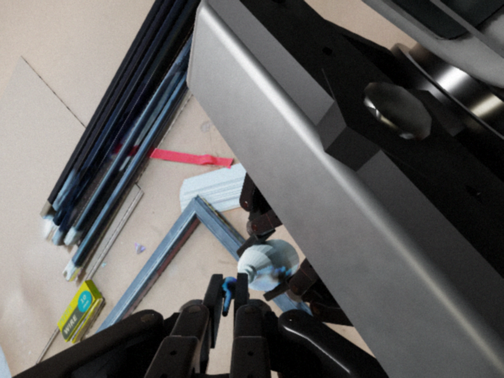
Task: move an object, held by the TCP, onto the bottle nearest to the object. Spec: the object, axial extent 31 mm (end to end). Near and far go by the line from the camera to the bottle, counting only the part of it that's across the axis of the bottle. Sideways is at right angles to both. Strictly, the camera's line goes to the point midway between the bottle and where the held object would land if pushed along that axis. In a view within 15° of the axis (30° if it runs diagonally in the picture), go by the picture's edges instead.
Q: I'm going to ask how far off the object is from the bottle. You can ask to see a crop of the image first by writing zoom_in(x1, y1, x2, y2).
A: zoom_in(170, 240, 270, 340)
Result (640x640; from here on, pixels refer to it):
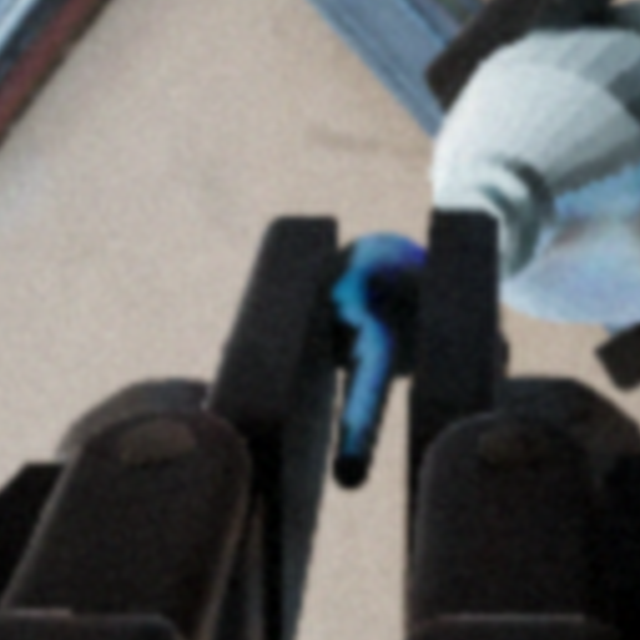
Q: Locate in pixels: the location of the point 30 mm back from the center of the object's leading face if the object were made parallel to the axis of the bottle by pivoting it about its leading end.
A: [200, 398]
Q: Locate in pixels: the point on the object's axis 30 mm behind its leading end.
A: [347, 456]
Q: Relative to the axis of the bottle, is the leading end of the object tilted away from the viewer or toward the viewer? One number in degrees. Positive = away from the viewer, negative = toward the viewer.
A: 18
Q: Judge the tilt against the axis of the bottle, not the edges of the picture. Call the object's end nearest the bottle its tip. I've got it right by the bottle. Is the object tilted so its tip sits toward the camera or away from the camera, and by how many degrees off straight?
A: Tip away from the camera, 18°
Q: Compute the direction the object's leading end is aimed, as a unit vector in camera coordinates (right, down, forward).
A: [0.01, -0.03, 1.00]
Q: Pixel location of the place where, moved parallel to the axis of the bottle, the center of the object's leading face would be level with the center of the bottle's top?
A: [464, 254]
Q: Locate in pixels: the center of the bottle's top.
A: [467, 231]
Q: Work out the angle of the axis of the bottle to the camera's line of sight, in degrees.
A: 29 deg
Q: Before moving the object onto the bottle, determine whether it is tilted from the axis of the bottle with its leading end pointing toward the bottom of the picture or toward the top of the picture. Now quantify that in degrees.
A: up, 18 deg
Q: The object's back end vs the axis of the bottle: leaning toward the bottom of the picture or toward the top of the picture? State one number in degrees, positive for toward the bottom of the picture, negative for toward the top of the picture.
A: 18
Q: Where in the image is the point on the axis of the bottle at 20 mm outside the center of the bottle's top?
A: [375, 279]
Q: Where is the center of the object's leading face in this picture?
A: [383, 299]
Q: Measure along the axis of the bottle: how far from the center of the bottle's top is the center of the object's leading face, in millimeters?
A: 17.8 mm
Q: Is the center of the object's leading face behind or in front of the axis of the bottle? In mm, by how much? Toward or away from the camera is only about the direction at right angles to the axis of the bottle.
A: behind, 1.5 mm
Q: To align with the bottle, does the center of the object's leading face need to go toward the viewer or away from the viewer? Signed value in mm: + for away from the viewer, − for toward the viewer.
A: -1.5
